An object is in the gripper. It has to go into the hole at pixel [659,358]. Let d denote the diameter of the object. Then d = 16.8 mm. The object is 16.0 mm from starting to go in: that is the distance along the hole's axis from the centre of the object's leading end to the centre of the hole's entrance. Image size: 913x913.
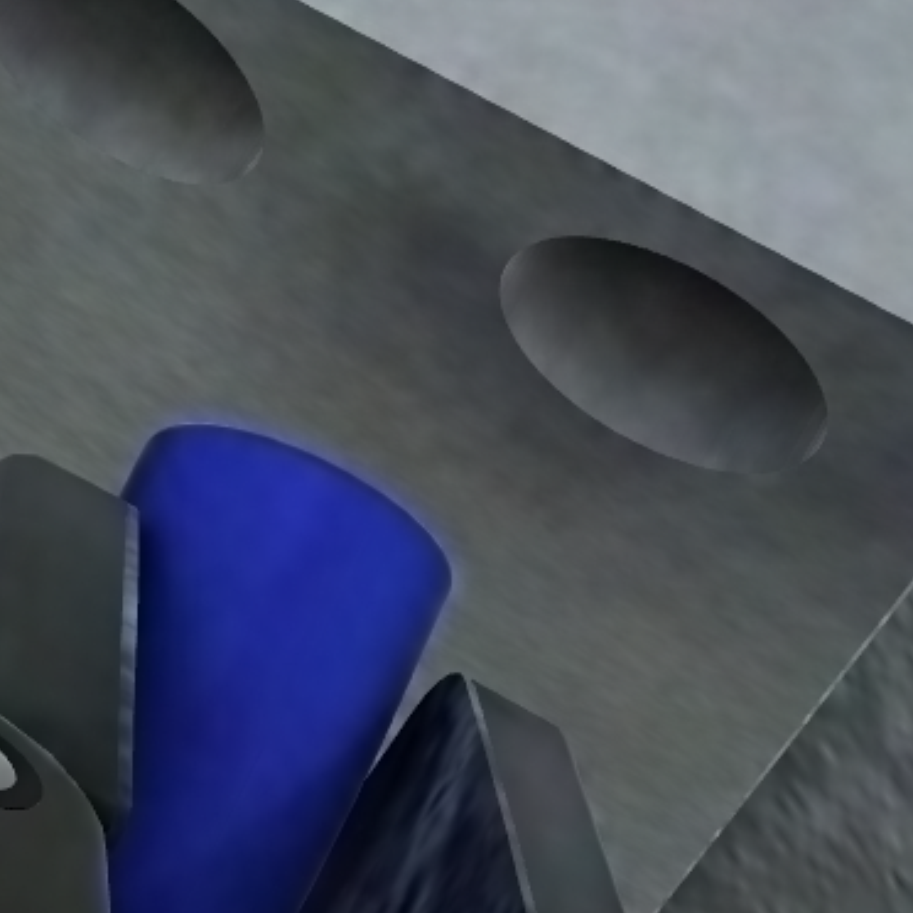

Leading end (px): (302, 507)
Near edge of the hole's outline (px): (716, 280)
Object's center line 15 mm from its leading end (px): (171, 775)
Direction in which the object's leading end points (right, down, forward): [0.43, -0.85, 0.30]
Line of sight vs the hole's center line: 60.2 degrees
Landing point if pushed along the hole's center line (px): (456, 266)
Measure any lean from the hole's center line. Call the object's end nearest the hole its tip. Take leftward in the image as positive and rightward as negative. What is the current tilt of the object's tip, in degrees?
6.0°
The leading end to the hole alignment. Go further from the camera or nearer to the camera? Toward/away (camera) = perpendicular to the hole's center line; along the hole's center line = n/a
Nearer
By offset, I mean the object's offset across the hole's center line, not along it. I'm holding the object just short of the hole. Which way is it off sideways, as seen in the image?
Left.
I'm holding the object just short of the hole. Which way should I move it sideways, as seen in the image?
Right.
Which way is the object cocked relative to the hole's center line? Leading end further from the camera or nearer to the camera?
Nearer
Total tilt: 7.5 degrees
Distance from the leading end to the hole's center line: 11 mm
